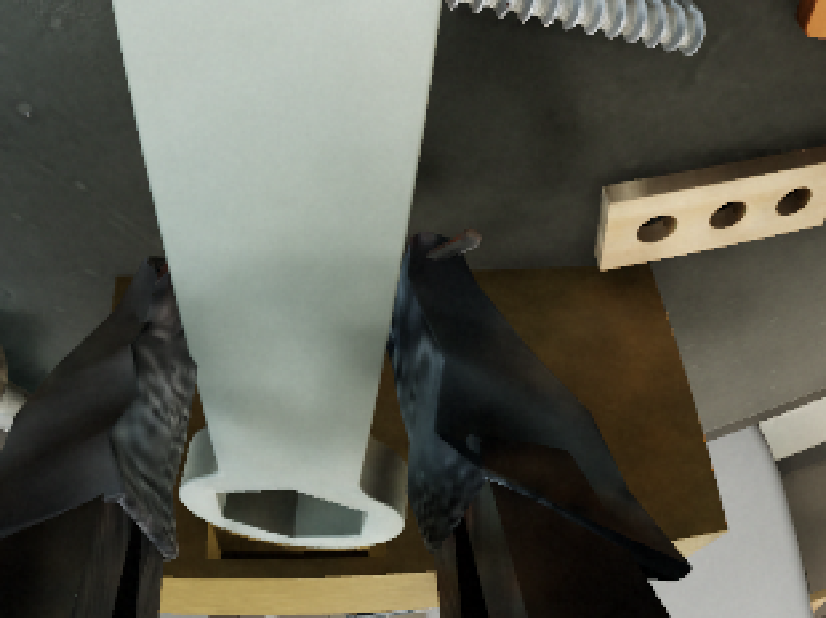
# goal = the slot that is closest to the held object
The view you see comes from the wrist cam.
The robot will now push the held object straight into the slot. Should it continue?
No. Twist the held object 10 degrees counterclockwise, as seen from its tail end. Shift the held object 2.4 mm away from the camera. Then guide it straight in.

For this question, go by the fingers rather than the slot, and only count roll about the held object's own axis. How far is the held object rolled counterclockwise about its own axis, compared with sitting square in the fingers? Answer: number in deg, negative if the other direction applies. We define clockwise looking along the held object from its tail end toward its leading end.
-8
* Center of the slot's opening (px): [296, 536]
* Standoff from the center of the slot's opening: 19.4 mm
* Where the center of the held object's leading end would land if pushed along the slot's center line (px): [294, 546]
